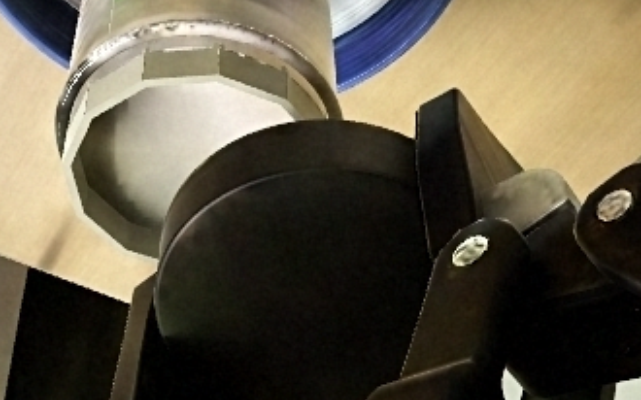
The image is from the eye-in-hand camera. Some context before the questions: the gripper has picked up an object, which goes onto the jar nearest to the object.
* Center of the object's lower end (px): [326, 257]
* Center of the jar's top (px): [198, 181]
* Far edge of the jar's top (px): [203, 273]
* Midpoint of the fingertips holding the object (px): [323, 218]
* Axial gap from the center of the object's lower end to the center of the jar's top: 20.3 mm
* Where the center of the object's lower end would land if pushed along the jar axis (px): [321, 168]
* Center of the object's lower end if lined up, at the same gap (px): [194, 270]
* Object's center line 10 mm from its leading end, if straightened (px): [328, 306]
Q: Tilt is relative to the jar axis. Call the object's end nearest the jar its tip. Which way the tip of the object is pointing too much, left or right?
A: It points too much to the right.
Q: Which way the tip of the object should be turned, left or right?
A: It should be turned to the left.
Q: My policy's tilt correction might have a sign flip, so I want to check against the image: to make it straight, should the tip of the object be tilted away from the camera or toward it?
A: The tip should be tilted toward the camera.
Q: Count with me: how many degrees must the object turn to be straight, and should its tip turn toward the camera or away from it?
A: 8 degrees, toward the camera.
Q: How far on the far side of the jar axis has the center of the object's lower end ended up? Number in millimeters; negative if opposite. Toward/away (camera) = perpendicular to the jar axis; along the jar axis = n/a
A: -2.8
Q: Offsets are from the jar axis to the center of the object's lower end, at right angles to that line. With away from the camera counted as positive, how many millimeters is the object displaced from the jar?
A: -2.8 mm
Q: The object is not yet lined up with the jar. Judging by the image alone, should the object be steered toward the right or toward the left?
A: Toward the left
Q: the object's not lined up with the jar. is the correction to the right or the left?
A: to the left
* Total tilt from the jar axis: 8°
